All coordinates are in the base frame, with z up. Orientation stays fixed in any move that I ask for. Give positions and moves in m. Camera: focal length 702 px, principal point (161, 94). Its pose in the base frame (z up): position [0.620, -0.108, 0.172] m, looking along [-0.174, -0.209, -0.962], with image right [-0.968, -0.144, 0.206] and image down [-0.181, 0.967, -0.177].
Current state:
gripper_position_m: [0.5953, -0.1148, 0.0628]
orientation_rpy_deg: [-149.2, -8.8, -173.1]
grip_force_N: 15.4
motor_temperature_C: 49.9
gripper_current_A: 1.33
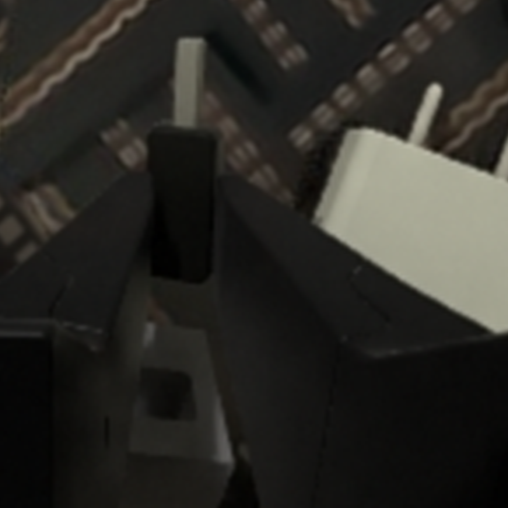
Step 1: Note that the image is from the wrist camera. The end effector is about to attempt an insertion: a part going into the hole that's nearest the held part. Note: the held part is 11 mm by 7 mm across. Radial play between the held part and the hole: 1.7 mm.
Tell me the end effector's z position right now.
0.0628
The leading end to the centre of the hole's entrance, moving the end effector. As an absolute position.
[0.5966, -0.0966, 0.0600]
